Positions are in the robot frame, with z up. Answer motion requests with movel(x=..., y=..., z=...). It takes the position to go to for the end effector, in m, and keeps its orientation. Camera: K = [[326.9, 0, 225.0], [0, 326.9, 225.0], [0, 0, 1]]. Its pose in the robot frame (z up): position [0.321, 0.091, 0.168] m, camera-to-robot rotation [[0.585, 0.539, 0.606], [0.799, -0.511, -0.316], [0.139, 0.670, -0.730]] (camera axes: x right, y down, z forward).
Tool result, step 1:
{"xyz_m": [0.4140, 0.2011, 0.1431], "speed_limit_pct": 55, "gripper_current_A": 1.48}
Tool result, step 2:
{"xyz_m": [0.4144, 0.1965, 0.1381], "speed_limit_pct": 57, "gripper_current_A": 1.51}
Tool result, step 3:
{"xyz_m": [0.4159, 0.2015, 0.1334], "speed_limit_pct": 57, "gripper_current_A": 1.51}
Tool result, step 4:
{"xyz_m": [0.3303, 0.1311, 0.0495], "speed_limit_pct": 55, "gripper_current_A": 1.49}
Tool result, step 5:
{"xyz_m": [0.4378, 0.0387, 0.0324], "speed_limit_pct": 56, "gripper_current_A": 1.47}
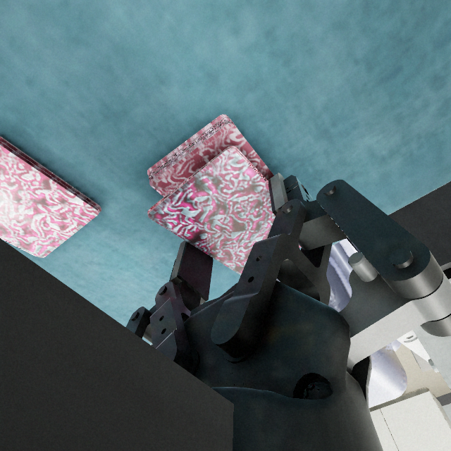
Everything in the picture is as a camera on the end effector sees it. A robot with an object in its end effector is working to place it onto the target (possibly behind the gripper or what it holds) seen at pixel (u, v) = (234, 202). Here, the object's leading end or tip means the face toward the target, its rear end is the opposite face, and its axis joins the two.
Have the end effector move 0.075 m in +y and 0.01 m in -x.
movel(x=0.4278, y=0.1137, z=0.0324)
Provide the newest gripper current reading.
1.47 A
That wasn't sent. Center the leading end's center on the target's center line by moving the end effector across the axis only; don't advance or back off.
movel(x=0.4384, y=0.0387, z=0.0324)
